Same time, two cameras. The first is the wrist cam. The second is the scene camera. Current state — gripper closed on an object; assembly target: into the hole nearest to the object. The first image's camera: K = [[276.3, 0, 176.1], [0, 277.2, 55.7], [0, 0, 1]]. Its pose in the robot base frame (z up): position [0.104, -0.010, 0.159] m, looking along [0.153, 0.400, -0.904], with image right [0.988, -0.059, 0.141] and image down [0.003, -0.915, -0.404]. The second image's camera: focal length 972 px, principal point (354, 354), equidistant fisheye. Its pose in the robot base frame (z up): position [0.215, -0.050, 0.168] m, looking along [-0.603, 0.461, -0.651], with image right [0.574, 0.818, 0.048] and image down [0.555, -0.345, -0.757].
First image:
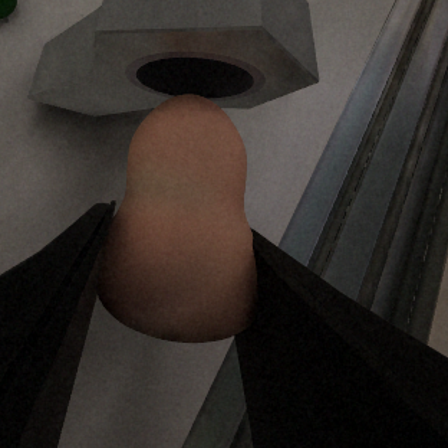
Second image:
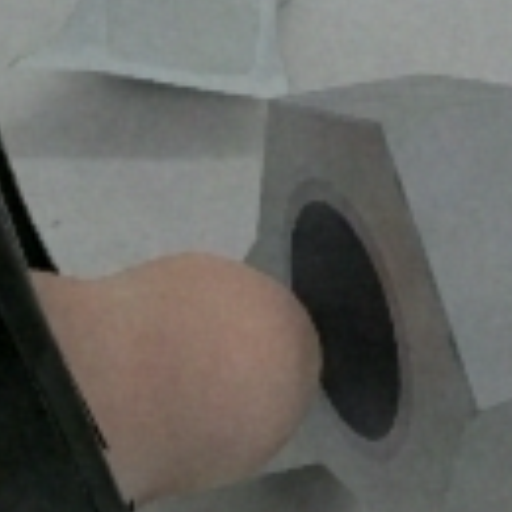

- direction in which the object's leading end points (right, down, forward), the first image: [0.09, -0.90, 0.42]
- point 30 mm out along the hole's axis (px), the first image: (187, 184)
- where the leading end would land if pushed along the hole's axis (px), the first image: (192, 83)
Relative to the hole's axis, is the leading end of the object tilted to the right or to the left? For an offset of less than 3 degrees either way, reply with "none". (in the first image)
none
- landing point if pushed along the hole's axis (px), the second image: (339, 331)
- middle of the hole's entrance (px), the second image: (339, 322)
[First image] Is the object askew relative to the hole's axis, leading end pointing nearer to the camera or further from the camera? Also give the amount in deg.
0 degrees
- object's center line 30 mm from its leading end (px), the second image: (123, 390)
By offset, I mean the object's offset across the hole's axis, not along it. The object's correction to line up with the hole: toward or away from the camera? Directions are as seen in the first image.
Toward
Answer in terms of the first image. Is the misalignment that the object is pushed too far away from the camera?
Yes
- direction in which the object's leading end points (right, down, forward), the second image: [0.90, -0.25, 0.37]
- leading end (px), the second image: (316, 337)
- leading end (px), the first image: (191, 94)
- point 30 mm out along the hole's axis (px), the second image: (148, 376)
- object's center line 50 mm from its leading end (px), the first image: (177, 291)
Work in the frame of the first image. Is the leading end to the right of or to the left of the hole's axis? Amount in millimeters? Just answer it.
left, 0.5 mm
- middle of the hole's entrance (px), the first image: (193, 81)
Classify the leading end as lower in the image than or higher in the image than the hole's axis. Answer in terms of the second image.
lower
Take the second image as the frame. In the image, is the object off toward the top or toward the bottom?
Bottom
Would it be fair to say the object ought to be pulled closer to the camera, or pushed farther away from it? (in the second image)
pulled
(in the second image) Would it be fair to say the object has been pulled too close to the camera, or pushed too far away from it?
pushed
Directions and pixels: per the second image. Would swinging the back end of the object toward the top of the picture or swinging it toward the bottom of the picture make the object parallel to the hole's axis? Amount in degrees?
down, 1 degree
